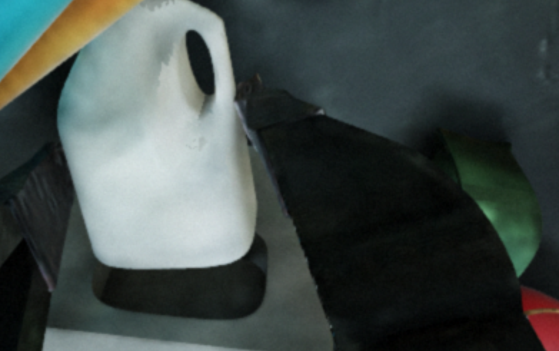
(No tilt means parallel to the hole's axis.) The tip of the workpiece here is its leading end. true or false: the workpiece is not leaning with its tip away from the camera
true

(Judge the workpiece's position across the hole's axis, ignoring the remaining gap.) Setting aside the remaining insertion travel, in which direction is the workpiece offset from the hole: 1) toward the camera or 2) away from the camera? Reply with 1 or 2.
2

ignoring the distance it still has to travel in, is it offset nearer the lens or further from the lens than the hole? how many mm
further from the lens, 5.3 mm

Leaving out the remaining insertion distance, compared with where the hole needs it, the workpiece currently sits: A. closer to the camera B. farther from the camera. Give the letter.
B

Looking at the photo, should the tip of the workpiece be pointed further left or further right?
It should be pointed further left.

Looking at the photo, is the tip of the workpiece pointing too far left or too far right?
It's pointing too far right.
